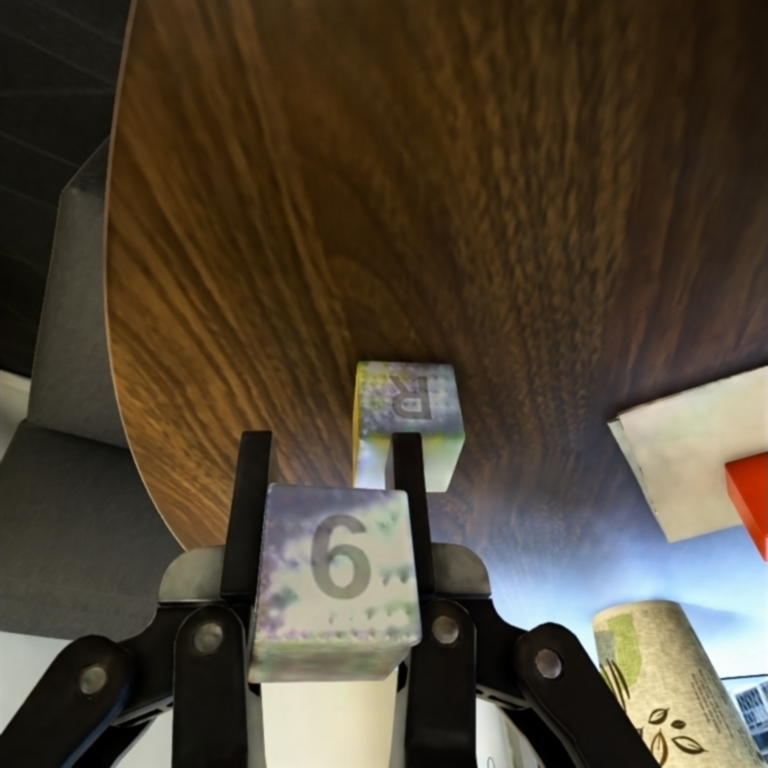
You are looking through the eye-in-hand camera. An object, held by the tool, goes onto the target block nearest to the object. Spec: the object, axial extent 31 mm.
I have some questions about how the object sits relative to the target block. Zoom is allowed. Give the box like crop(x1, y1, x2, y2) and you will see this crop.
crop(70, 298, 540, 768)
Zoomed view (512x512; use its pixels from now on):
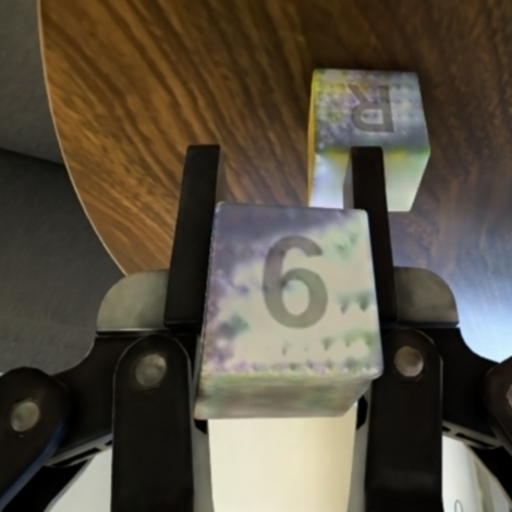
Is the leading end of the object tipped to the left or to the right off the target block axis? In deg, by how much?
Left, 1°
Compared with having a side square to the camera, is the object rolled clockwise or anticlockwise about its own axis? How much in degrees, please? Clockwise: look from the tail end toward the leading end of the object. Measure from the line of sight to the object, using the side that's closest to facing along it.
Clockwise, 9°
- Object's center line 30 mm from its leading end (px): [281, 395]
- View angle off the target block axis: 58°
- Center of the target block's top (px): [366, 184]
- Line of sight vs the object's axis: 63°
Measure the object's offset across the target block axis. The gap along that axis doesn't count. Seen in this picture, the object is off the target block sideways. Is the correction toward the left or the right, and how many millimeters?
Toward the right, 20.2 mm
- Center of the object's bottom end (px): [282, 239]
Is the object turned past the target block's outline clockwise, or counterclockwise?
clockwise
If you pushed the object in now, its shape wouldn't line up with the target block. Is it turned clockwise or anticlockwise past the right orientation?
It's turned clockwise past it.
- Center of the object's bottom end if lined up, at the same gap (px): [374, 275]
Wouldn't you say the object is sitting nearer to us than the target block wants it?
Yes
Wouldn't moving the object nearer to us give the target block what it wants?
No
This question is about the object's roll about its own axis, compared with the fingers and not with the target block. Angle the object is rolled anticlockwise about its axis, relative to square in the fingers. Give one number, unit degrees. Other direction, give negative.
-9
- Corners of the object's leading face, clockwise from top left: [216, 197], [368, 207], [335, 272], [207, 267]
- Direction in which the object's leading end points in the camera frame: [-0.06, -0.75, 0.66]
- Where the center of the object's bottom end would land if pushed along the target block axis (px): [284, 142]
